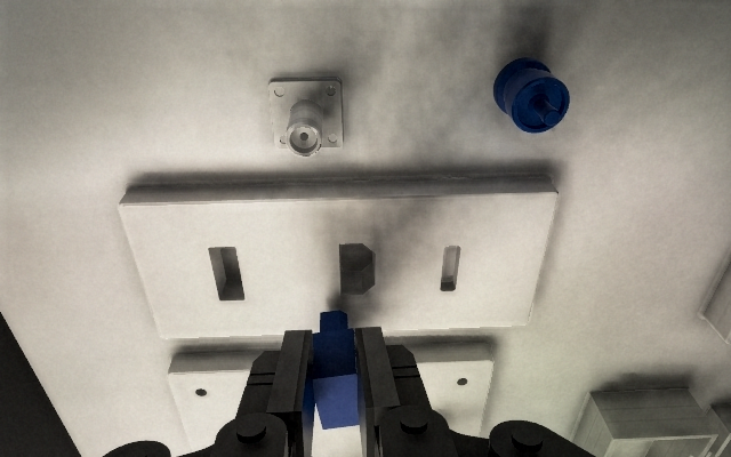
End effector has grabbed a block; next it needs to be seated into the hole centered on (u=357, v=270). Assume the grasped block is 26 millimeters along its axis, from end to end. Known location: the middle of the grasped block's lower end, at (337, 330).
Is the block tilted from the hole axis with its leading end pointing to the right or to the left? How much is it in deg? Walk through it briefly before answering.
Leading end at (337, 330)
20 mm back along its center line: (338, 383)
If it were straight, that would be at (337, 383)
The difference has a component of 1.1 px to the right
At about 3.68 px/mm, that's 1.1 / 3.68 = 0.3 mm
Its tail end leans asin(0.3 / 20) = 1° that way, so its leading end points to the left
Answer: 1° left
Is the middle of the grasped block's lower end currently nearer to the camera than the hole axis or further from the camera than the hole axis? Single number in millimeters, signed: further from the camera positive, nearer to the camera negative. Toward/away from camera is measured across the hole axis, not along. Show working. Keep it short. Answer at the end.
Leading end at (337, 330), hole at (357, 270)
Gap along the axis ≈ 3.4 mm
Pushed straight in, it lands at (337, 322)
Its miss has a component of 51.7 px further from the camera
Scale that way ≈ 2.51 px/mm
Offset = 51.7 / 2.51 = 20.6 mm
Answer: +20.6
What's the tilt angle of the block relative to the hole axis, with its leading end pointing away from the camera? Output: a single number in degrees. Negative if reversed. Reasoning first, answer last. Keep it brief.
If it were straight, the block would be seen about 45° from end-on
It's seen about 45° from end-on
Its tail end leans 45 - 45 = 0°
Answer: 0
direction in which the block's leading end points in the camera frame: [-0.06, -0.56, 0.83]
